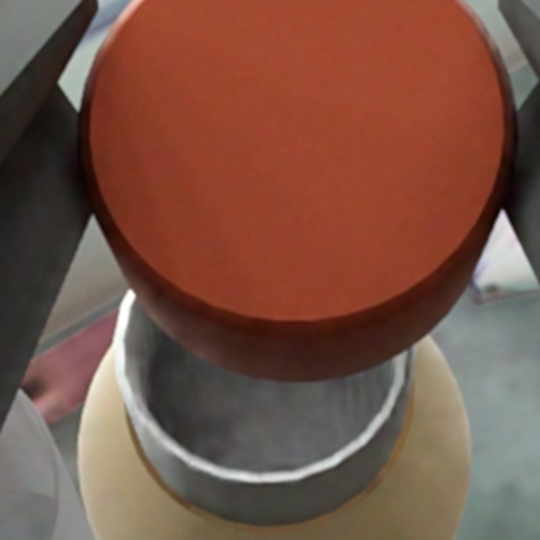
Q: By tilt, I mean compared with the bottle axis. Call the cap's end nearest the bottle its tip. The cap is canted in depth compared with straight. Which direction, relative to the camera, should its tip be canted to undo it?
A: Toward the camera
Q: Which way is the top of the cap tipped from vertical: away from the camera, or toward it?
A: toward
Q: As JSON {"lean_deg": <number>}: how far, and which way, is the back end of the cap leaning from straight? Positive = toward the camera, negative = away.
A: {"lean_deg": 8}
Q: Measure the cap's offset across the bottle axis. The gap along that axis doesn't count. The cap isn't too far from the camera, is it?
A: Yes, it is.
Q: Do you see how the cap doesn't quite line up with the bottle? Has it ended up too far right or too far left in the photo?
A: It's ended up too far right.
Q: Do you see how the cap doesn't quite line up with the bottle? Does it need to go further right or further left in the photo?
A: It needs to go further left.
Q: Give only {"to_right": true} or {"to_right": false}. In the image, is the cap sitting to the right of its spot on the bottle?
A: {"to_right": true}
